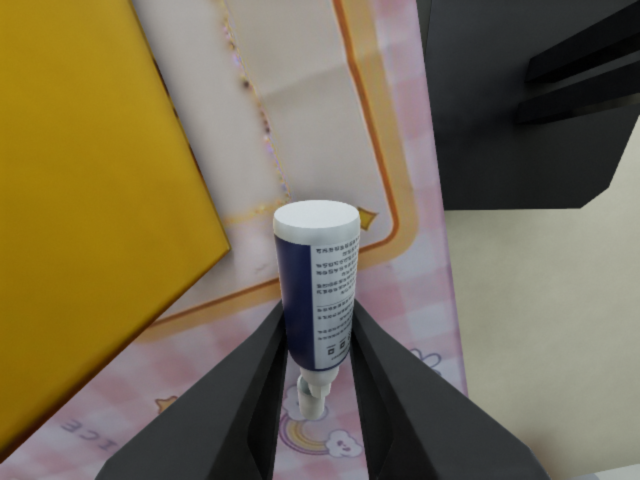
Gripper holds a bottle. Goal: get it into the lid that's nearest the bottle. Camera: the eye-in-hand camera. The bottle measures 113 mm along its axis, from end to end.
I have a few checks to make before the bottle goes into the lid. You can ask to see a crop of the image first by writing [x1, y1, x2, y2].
[230, 310, 390, 470]
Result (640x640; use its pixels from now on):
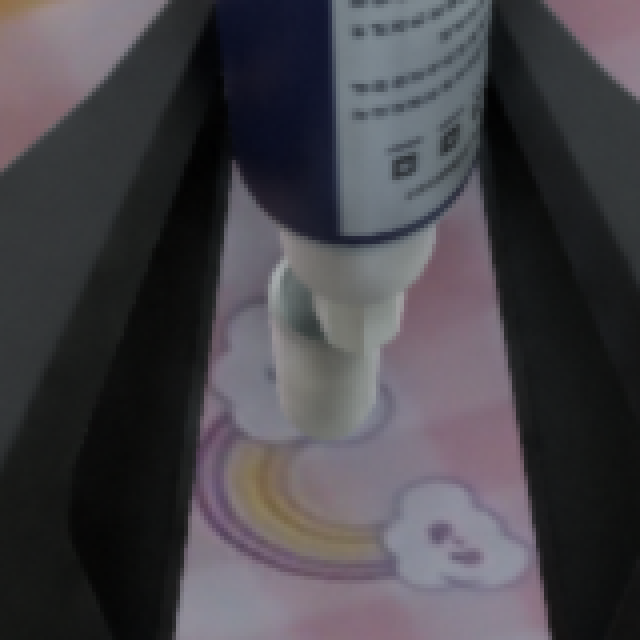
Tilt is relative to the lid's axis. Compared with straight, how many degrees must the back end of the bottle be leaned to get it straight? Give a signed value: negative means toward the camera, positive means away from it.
+9°
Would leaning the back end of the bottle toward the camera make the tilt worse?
Yes
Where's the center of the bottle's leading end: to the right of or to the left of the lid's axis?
right
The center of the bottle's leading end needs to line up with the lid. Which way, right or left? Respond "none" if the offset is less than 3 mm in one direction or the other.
left
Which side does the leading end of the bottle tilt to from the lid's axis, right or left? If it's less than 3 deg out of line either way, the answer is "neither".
neither
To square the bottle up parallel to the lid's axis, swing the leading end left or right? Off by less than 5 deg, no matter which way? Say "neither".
neither
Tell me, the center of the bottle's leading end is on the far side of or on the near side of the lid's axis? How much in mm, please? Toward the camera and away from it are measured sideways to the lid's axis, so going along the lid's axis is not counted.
6.1 mm to the near side
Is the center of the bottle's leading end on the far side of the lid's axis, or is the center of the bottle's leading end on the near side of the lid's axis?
near side
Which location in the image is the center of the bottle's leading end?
(359, 303)
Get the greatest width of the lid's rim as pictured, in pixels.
96
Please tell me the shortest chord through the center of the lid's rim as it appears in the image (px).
91
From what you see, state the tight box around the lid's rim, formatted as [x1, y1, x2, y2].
[278, 246, 372, 339]
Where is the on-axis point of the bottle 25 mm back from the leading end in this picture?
(357, 204)
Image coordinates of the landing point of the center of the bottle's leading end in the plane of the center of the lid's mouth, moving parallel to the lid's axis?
(359, 327)
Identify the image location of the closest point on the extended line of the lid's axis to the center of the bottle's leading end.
(324, 267)
